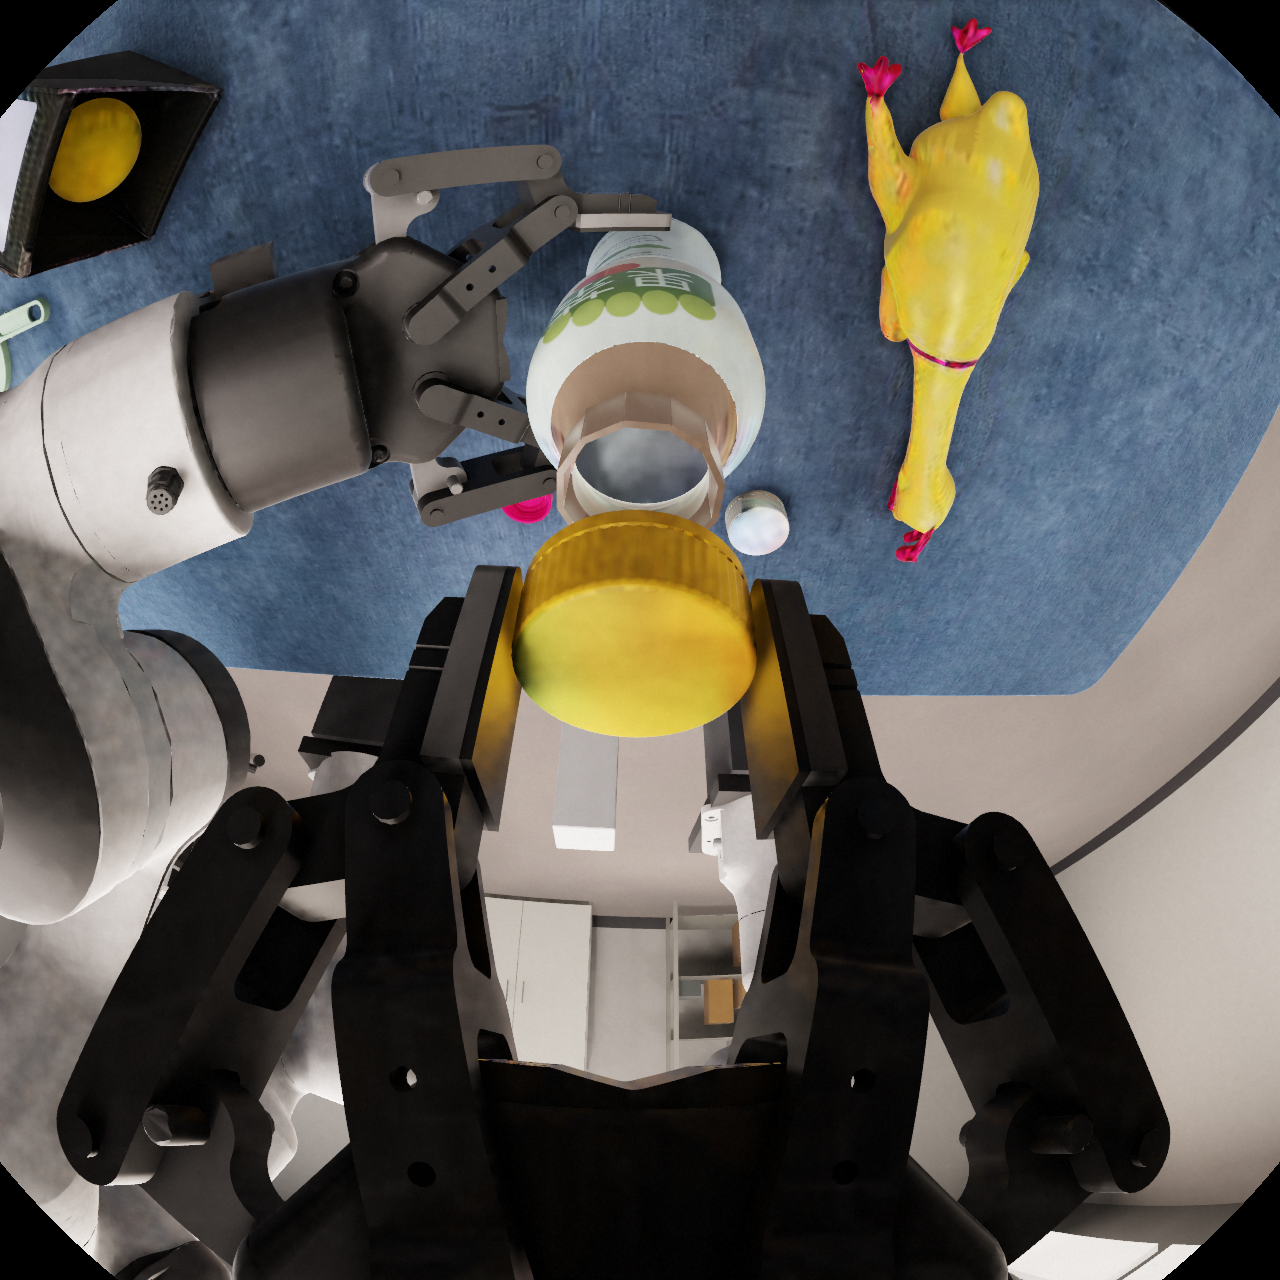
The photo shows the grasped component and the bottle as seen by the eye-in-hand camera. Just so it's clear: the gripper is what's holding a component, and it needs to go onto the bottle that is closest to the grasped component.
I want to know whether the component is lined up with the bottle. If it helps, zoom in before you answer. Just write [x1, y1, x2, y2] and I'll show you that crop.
[510, 330, 870, 690]
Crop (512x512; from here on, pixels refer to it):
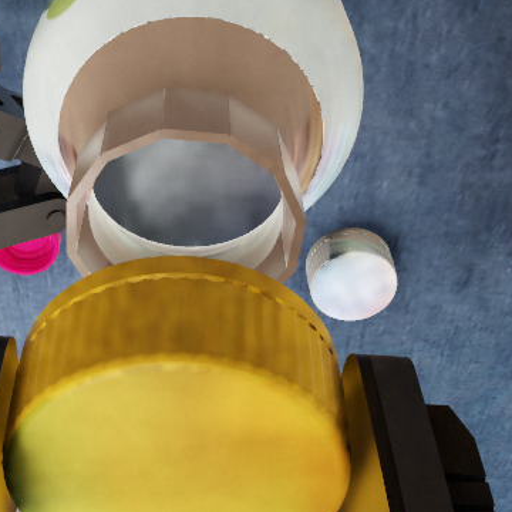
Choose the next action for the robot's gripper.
Shift the component 6.4 mm to the near side. Then guide it straight on.
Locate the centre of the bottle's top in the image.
[184, 236]
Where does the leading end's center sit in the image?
[179, 383]
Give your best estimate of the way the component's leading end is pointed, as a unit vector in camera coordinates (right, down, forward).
[0.01, -0.75, 0.66]
